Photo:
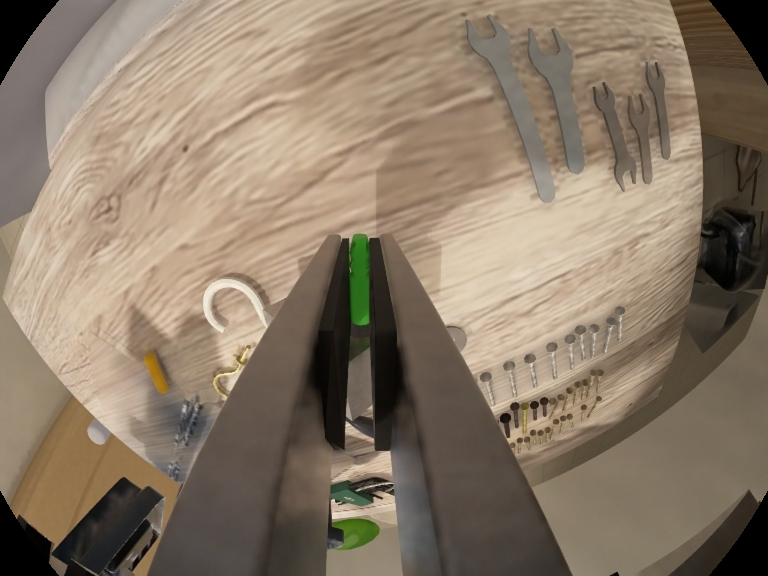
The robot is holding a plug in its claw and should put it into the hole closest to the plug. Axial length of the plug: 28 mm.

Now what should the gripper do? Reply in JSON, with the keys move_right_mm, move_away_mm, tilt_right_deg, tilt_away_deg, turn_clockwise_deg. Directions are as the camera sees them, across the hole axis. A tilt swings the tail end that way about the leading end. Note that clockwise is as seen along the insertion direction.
{"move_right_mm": -0.4, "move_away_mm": -0.1, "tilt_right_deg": -4, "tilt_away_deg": 1, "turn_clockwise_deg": 0}
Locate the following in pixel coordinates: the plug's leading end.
(361, 319)
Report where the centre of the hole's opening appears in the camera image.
(361, 329)
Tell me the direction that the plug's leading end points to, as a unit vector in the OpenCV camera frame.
[-0.03, 0.87, 0.50]
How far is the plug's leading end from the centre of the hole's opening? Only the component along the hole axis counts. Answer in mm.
4.2 mm
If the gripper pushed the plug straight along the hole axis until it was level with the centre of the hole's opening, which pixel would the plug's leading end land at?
(362, 329)
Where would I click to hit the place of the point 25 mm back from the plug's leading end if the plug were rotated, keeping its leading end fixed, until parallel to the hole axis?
(353, 245)
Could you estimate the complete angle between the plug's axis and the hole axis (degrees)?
4°
